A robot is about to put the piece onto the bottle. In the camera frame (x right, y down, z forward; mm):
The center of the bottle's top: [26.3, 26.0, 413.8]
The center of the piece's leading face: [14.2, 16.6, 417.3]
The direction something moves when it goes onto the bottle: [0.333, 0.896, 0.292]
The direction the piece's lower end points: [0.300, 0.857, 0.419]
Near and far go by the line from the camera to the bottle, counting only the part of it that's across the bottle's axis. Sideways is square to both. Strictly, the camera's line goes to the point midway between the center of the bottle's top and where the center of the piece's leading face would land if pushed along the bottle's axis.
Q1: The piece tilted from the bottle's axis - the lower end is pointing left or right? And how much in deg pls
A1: 1° left

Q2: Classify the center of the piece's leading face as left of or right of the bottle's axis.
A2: left

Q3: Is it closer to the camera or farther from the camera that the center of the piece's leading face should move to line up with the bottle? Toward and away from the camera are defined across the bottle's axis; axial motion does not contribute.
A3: closer

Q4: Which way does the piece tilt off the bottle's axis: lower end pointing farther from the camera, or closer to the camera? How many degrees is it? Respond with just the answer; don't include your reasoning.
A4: 8° farther
